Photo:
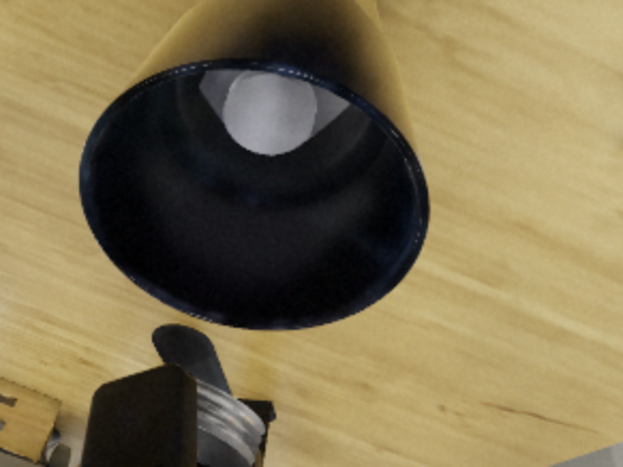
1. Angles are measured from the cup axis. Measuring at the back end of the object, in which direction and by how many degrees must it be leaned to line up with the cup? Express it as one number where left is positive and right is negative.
-10°
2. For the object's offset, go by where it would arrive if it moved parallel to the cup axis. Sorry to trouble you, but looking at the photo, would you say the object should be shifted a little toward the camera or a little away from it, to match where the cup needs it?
toward
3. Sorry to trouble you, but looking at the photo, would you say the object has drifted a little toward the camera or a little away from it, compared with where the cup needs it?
away
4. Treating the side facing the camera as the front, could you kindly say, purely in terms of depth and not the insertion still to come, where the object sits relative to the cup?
Behind it
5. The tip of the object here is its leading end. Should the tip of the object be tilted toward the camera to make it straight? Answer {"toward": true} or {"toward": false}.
{"toward": false}
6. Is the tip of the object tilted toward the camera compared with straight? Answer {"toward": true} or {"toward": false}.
{"toward": true}
